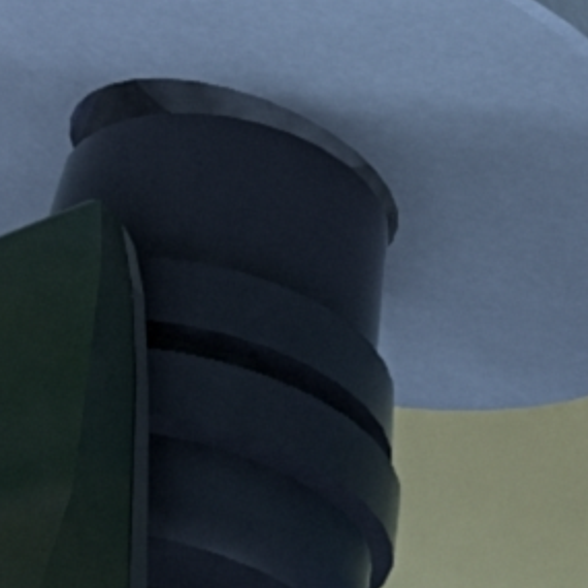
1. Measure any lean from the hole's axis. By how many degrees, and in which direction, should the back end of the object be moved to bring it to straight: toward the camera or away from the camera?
7°, away from the camera

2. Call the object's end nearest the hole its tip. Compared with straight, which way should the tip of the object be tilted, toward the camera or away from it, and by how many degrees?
Toward the camera, 7°

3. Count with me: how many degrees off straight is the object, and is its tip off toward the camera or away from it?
7 degrees, away from the camera.

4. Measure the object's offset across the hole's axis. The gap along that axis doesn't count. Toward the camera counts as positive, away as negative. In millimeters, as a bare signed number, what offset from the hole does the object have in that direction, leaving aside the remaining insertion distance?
2.5

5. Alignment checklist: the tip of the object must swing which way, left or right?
right
